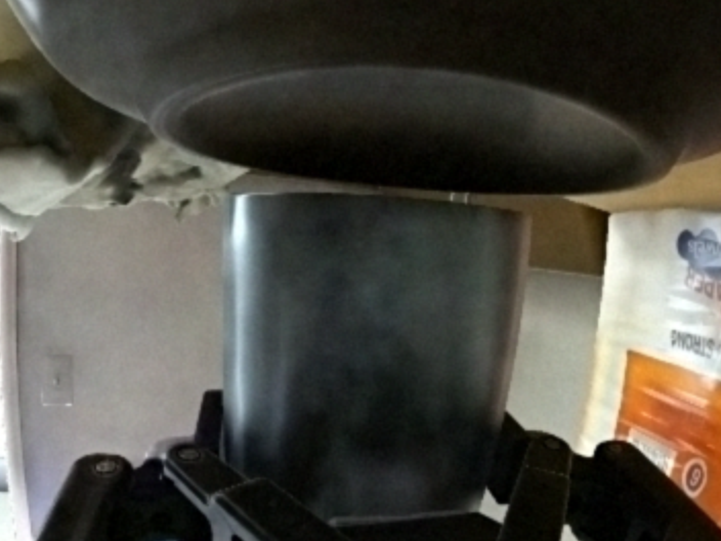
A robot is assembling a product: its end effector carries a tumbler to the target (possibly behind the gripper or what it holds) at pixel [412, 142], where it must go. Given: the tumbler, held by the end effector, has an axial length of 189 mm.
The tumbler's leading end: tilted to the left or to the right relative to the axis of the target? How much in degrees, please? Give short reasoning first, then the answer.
Leading end at (377, 201)
50 mm back along its center line: (365, 383)
If it were straight, that would be at (361, 387)
The difference has a component of 2.9 px to the right
At about 3.59 px/mm, that's 2.9 / 3.59 = 0.8 mm
Its back end leans asin(0.8 / 50) = 1° that way, so its leading end points to the left
Answer: 1° left
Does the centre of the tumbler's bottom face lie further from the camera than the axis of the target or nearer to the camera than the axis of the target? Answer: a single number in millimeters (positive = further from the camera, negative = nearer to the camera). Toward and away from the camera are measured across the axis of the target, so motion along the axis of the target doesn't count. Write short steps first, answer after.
Leading end at (377, 201), target at (412, 142)
Gap along the axis ≈ 9.5 mm
Pushed straight on, it lands at (379, 166)
Its miss has a component of 26.4 px further from the camera
Scale that way ≈ 0.85 px/mm
Offset = 26.4 / 0.85 = 31.1 mm
Answer: 31.1
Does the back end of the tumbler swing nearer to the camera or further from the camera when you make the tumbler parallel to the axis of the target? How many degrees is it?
5° nearer
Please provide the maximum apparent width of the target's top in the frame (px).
458
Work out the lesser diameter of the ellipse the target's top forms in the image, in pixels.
119
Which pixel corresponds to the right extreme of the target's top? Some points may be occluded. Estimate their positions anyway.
(621, 172)
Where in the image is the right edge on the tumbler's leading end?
(526, 215)
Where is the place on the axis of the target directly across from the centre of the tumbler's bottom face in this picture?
(410, 187)
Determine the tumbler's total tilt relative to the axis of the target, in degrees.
5
